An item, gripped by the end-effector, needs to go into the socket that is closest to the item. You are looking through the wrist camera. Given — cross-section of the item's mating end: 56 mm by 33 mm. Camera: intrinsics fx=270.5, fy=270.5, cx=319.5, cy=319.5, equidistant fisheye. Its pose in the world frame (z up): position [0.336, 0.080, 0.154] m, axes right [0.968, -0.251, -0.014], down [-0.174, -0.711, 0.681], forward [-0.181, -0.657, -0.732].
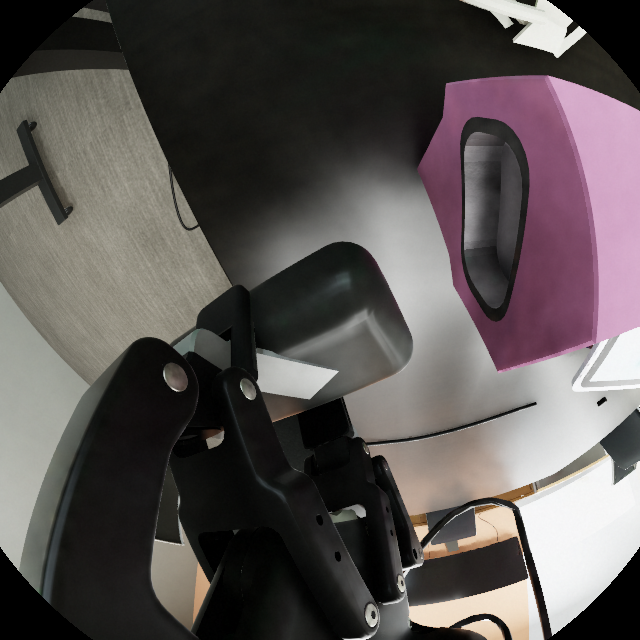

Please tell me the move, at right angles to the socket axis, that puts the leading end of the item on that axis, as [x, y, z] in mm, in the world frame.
[0.3, 24.8, -1.0]
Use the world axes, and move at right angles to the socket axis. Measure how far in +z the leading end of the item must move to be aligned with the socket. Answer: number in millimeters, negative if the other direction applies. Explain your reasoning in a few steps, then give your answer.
Move down in the image ≈ -21.1 mm, along [-0.01, -0.83, 0.56]
Move away from the camera ≈ -13.1 mm, along [-0.01, -0.56, -0.83]
z: -21.1 × 0.56 + -13.1 × -0.83 = -0.9 mm
Final answer: -0.9
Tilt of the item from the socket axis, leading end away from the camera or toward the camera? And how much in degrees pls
4° toward
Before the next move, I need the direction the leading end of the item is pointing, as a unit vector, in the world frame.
[0.96, 0.27, -0.12]
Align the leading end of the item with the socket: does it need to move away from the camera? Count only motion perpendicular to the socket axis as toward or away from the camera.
no
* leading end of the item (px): (395, 299)
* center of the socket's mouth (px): (487, 222)
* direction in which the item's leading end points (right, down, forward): [0.86, -0.44, -0.26]
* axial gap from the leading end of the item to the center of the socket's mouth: 33.5 mm
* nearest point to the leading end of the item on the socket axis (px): (388, 235)
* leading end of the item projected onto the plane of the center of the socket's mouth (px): (481, 285)
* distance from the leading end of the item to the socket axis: 24.8 mm
